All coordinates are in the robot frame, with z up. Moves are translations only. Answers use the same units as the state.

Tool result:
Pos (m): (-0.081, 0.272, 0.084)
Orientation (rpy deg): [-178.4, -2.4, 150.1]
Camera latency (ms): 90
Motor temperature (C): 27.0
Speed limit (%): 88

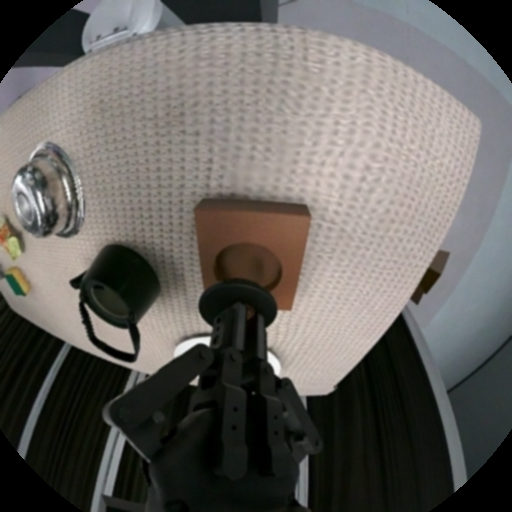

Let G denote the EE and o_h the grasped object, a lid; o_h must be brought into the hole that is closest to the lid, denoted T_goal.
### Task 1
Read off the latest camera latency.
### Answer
90 ms
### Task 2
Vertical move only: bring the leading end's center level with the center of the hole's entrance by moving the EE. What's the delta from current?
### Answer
(0.000, 0.000, -0.029)
